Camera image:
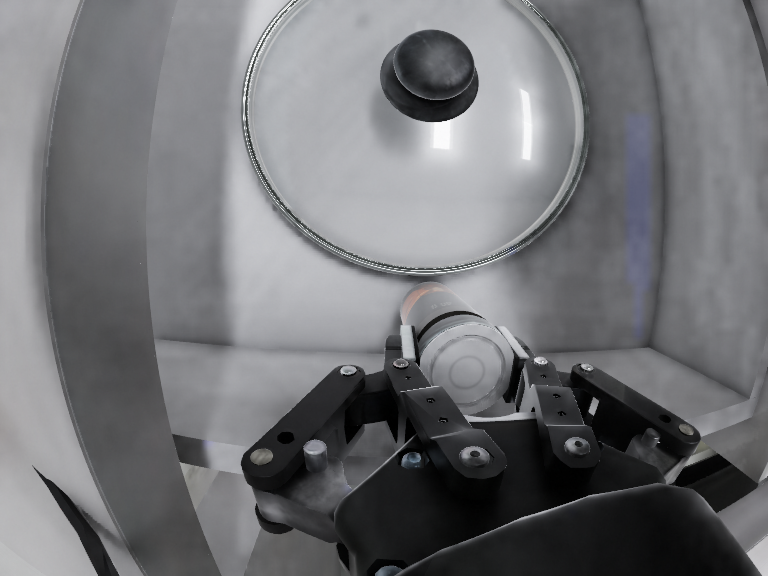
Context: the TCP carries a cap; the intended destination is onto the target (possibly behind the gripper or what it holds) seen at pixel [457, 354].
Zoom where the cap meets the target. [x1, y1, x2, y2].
[360, 240, 530, 410]
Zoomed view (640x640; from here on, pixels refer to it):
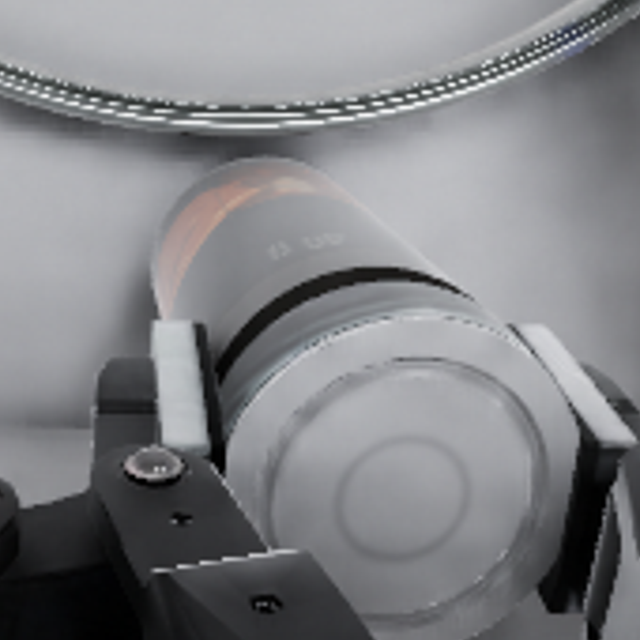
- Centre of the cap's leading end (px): (378, 451)
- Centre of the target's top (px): (366, 430)
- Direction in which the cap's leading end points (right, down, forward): [-0.01, -0.22, 0.98]
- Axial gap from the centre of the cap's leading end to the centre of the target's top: 7.5 mm
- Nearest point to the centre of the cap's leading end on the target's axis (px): (380, 453)
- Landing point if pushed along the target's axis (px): (364, 428)

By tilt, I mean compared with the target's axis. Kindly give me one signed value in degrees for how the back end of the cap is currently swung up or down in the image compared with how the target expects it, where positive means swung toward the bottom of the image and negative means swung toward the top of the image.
+3.0°

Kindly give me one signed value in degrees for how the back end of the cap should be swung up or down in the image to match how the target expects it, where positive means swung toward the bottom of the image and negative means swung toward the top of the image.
-3.0°

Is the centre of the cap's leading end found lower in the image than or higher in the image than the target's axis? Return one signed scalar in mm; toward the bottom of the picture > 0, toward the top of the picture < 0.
-0.3

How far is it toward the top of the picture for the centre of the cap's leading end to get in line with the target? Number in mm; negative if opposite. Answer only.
-0.3
